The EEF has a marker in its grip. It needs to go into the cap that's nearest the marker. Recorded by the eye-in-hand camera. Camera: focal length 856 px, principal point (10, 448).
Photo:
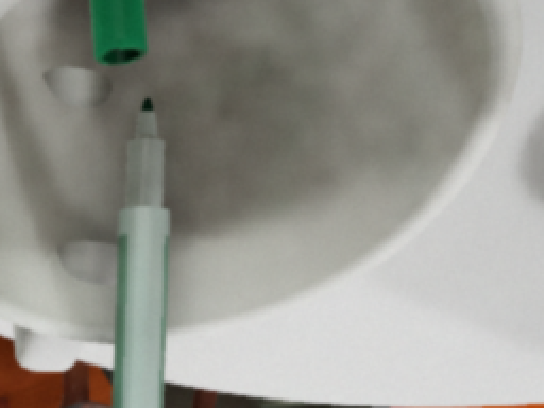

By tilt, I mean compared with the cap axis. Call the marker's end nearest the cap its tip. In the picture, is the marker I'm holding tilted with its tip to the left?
No
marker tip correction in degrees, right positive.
-6
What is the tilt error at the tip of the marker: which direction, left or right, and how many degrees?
Right, 6°
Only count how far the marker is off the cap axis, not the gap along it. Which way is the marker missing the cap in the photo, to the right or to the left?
It's missing it to the right.
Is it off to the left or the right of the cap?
right
